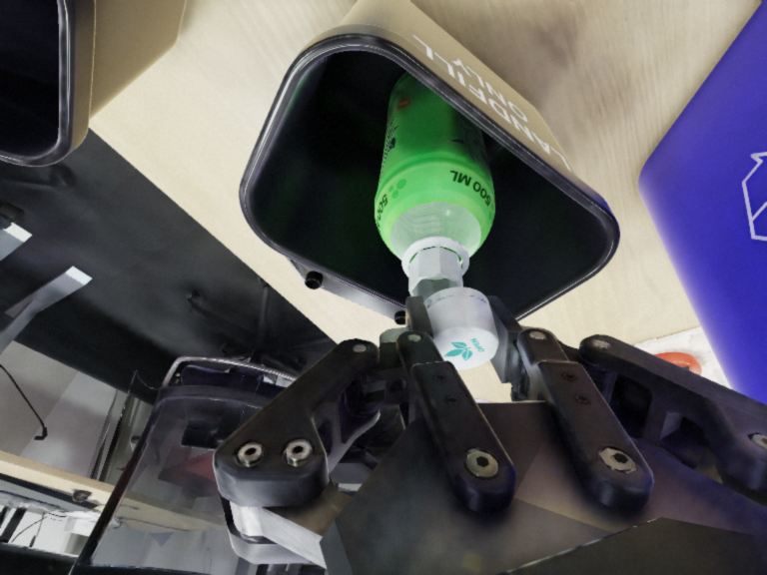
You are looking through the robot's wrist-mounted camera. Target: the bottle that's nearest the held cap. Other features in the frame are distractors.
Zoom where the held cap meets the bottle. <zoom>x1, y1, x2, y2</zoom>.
<zoom>360, 220, 520, 380</zoom>
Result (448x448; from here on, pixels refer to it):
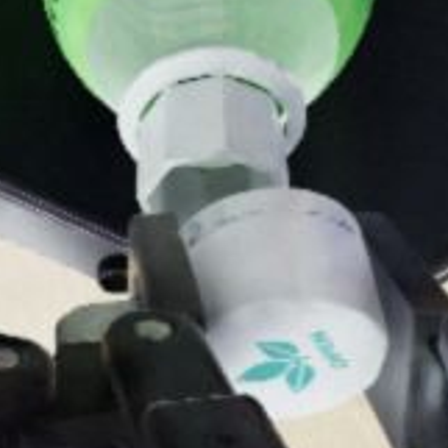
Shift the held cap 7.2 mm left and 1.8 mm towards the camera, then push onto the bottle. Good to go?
Not yet. Tilt the held cap's rear end 5° left, pivoting on its leading end. Then make that move, and slide it straight on.
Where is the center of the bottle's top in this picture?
(213, 203)
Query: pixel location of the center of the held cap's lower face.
(263, 253)
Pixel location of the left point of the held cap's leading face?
(166, 263)
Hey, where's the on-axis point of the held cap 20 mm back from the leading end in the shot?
(284, 361)
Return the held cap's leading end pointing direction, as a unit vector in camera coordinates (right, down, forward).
[-0.02, -0.71, 0.70]
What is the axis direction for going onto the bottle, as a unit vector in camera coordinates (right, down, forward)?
[0.07, -0.73, 0.67]
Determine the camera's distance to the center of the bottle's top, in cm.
16.9 cm
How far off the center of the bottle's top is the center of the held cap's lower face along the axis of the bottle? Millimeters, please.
9.1 mm
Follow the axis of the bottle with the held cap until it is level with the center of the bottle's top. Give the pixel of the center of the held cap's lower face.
(260, 209)
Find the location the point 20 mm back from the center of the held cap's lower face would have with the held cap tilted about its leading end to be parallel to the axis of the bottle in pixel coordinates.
(270, 363)
